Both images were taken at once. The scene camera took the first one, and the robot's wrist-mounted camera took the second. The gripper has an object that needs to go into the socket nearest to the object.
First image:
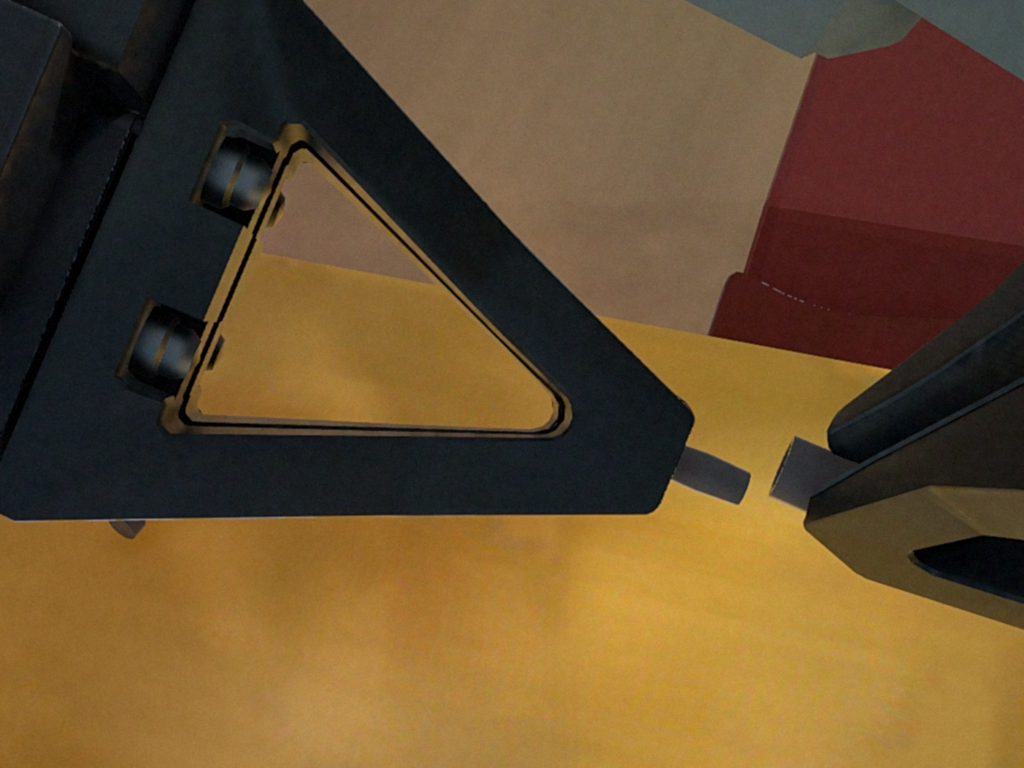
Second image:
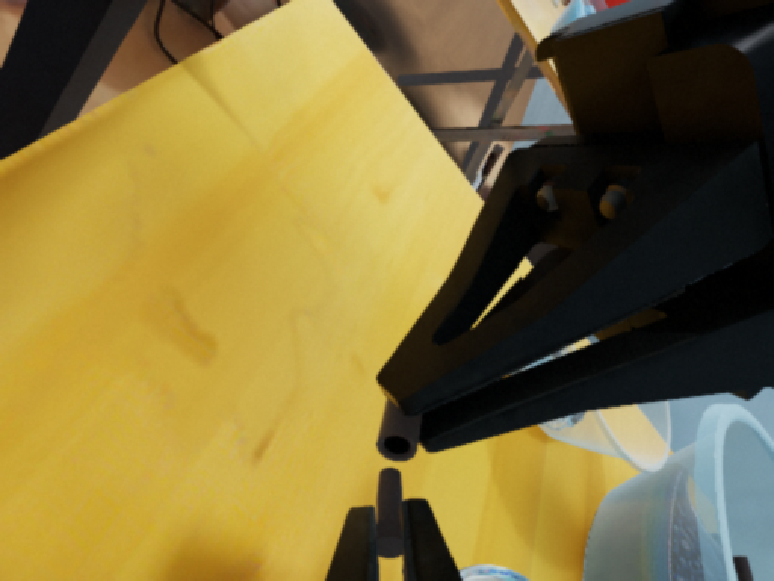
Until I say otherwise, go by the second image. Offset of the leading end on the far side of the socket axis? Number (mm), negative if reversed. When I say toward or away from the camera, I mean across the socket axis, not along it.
5
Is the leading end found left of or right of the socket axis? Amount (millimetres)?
0 mm
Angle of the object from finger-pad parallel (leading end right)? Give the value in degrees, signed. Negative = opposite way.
3
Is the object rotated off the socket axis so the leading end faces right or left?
left
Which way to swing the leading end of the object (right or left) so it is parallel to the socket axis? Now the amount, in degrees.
9° right
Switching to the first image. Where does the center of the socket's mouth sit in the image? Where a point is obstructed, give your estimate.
(781, 466)
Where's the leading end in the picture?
(743, 489)
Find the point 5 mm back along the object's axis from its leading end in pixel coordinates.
(707, 474)
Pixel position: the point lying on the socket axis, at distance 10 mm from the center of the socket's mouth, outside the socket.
(709, 435)
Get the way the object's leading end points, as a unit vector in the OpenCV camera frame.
[0.93, 0.37, 0.04]
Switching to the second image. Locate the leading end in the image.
(389, 474)
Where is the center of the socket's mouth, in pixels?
(396, 447)
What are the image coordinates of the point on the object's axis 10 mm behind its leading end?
(389, 518)
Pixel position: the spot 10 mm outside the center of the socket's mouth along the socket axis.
(388, 486)
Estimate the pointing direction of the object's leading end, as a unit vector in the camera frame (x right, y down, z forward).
[0.01, -0.52, 0.86]
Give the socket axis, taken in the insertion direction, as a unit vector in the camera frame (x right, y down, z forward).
[0.18, -0.49, 0.86]
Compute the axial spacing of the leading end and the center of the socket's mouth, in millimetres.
3
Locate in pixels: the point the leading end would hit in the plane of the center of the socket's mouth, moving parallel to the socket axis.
(392, 462)
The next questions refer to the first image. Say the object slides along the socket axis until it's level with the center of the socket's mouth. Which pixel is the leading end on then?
(767, 499)
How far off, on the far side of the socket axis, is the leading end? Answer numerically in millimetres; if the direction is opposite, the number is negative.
1
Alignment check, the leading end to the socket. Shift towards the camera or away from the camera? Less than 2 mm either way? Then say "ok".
ok
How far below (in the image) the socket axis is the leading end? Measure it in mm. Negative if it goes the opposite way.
5
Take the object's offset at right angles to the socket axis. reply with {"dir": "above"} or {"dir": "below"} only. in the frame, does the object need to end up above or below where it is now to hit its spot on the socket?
{"dir": "above"}
